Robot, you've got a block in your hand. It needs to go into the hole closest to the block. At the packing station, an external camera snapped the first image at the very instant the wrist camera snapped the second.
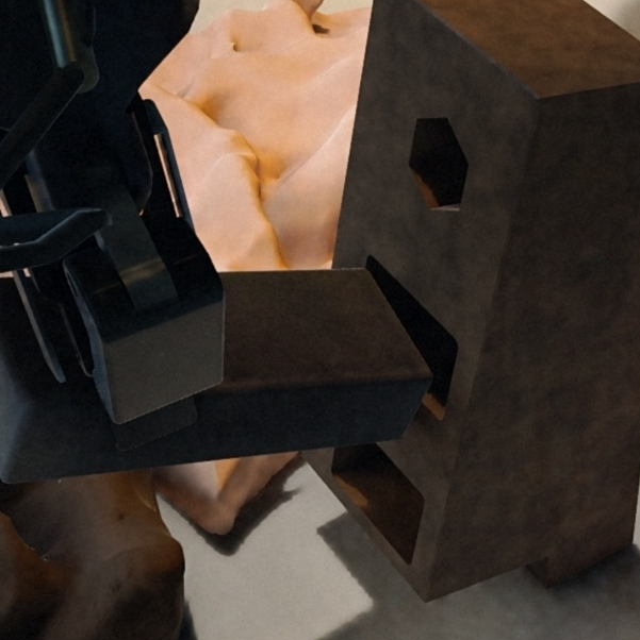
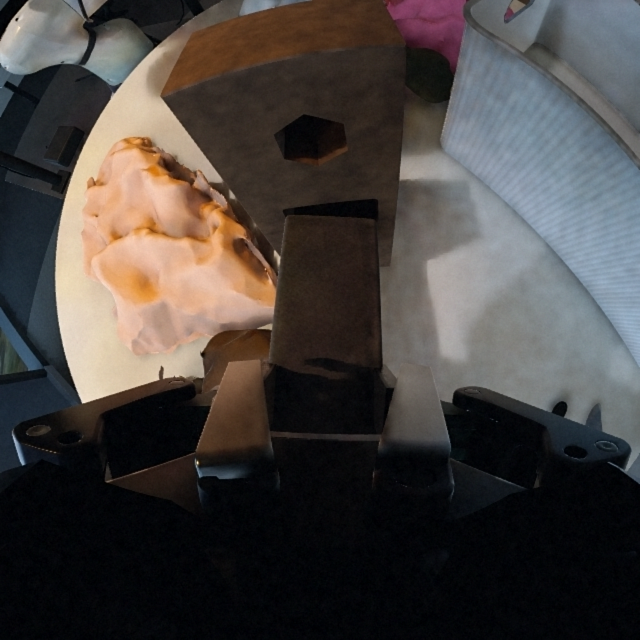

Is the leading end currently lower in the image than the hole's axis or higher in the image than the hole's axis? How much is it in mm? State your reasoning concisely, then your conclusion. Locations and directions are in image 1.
Leading end at (386,353), hole at (404,336)
Gap along the axis ≈ 4.0 mm
Pushed straight in, it lands at (396,350)
Its miss has a component of 11.7 px down in the image
Scale that way ≈ 3.24 px/mm
Offset = 11.7 / 3.24 = 3.6 mm
So: lower, 3.6 mm

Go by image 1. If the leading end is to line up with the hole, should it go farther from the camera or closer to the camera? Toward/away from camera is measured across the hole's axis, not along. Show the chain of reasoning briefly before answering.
Image 1: leading end at (386,353), hole at (404,336)
Image 2: leading end at (330,230), hole at (332,217)
Let g be the gap along the axis, d the offset away from image 1's camera, and s the offset downward in image 1
s ≈ 3.6 mm
In image 1 it looks 6.9 mm out along the axis: 0.86 g + 0.52 d = 6.9
In image 2 it looks -1.7 mm across the axis (right is positive): -0.66 d + 0.75 s = -1.7
Solving: g = 4.0 mm, d = 6.7 mm
So: closer

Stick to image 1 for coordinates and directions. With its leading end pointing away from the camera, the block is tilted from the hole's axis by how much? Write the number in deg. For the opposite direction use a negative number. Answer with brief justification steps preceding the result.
If it were straight, the block would be seen about 60° from end-on
It's seen about 56° from end-on
Its rear end leans 60 - 56 = 4° closer to the camera, so its leading end points farther from the camera
So: +4

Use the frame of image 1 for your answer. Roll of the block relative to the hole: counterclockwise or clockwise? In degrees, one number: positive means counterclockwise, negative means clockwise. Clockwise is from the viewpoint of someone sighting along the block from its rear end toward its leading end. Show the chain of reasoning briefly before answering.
Across its leading end, its midline runs from (352,299) to (420,410)
Matched to the hole, that would run from (348,309) to (425,399)
So it's rolled about 10° clockwise
So: -10

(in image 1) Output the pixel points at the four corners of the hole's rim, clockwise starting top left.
(368,251), (459,343), (442,423), (354,329)

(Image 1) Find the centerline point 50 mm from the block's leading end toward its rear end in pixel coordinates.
(242,362)

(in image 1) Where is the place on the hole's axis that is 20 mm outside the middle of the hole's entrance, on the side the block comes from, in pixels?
(349,350)

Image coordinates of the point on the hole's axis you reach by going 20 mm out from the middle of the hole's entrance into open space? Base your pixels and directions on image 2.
(334,249)

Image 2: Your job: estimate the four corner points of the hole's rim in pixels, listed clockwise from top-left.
(281,209), (378,198), (378,226), (295,234)

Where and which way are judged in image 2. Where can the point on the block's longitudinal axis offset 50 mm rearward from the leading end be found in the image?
(327,310)

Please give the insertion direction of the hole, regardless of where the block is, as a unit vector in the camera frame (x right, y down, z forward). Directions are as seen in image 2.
[-0.04, -0.98, 0.21]

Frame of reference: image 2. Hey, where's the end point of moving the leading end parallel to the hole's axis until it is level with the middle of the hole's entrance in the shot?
(330,224)
